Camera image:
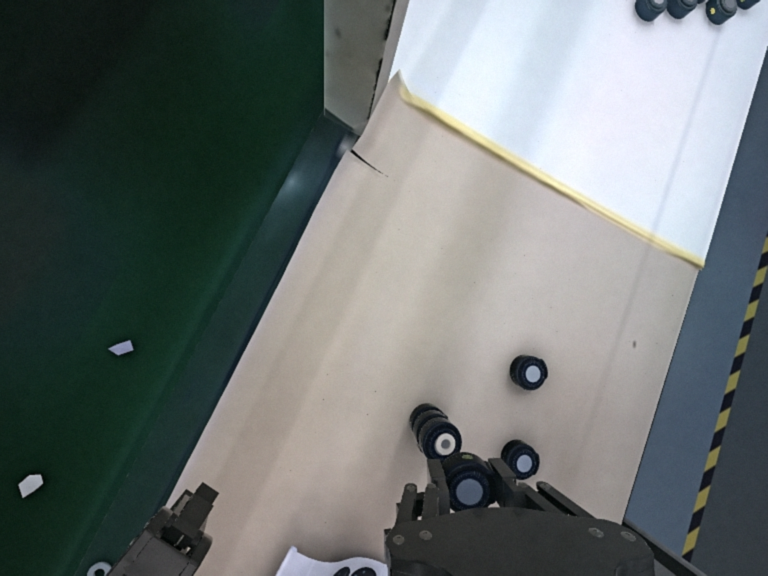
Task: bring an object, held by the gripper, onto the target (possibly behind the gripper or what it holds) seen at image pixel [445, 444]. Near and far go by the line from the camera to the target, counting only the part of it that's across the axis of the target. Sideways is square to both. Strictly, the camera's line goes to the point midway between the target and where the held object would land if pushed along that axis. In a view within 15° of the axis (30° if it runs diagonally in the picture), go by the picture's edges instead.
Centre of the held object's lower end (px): (465, 476)
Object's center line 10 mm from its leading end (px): (470, 489)
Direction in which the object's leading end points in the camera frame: [0.01, -0.03, 1.00]
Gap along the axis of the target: 0.0368 m
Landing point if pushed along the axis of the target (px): (441, 446)
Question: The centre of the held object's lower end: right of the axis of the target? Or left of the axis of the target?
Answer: Left
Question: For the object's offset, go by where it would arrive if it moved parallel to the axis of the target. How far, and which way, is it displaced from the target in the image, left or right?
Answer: 3.3 mm left
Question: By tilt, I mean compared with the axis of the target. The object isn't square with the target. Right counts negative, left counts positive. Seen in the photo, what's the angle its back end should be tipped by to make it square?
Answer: -12°
